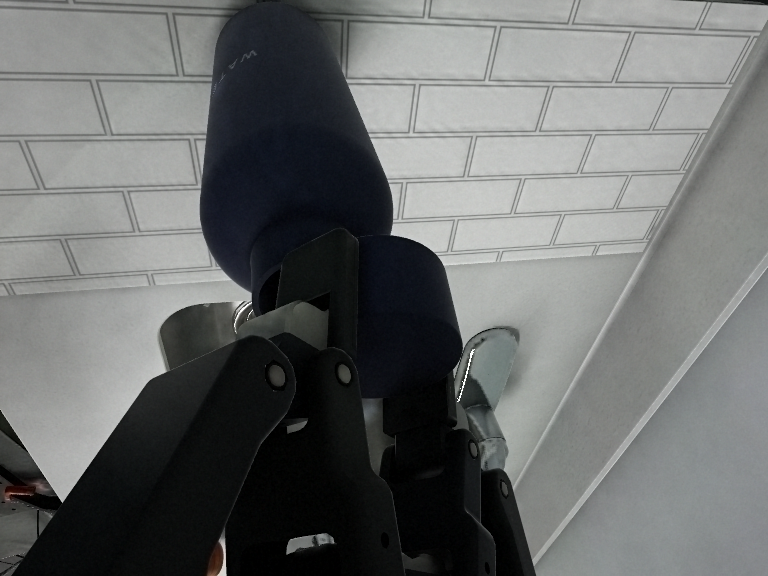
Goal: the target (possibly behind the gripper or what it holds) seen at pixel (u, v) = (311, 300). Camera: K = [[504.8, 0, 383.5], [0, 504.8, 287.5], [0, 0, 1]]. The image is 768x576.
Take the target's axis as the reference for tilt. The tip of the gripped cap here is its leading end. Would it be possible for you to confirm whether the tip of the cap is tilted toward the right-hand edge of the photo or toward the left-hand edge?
It is tilted toward the right-hand edge.
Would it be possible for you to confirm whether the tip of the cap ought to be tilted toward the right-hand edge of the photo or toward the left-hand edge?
It ought to be tilted toward the left-hand edge.
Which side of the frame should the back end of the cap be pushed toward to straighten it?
Right
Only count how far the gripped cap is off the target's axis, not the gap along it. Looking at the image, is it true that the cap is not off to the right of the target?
No
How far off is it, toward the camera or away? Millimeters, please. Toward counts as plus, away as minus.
+8.1 mm
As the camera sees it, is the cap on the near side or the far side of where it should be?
the near side
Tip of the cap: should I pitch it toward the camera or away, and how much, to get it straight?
Away, 7°
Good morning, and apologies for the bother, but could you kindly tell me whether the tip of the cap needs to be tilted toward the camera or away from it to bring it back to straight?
Away
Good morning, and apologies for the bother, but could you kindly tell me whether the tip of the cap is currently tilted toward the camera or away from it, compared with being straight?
Toward
